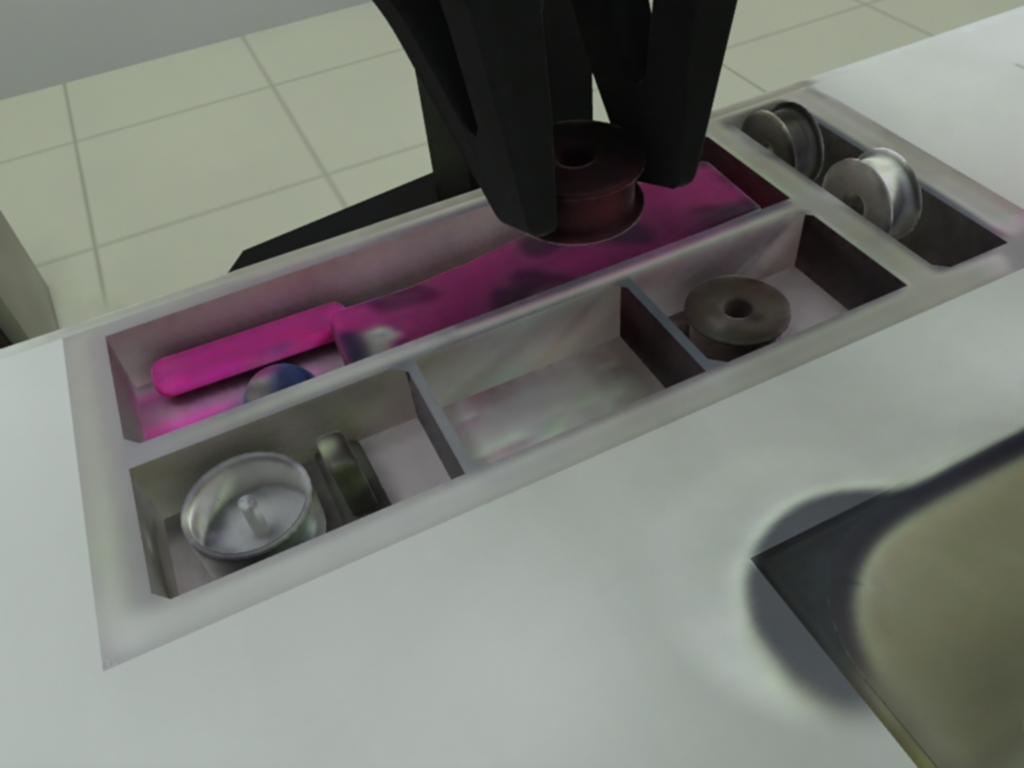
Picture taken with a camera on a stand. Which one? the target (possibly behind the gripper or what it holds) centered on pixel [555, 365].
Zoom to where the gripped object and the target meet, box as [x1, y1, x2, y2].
[330, 40, 890, 600]
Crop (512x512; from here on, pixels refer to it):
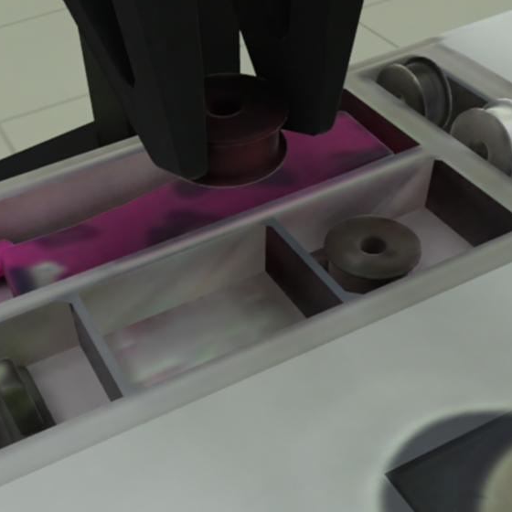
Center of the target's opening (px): (206, 297)
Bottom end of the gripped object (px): (225, 150)
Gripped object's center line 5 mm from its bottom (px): (224, 124)
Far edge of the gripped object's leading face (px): (222, 116)
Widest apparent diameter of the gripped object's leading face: 122 px
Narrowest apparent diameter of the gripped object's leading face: 71 px
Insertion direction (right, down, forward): [0.08, 0.69, 0.72]
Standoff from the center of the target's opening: 32 mm
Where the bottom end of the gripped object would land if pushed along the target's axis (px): (229, 285)

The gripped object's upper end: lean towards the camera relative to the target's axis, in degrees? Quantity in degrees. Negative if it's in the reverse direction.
0

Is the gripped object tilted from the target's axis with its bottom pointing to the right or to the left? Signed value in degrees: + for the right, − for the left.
0

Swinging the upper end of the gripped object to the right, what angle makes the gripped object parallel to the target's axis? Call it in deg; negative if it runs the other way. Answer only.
0

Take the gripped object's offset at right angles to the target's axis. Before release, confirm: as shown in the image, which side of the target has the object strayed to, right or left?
Right

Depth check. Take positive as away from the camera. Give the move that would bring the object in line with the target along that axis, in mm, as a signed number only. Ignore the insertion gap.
-3
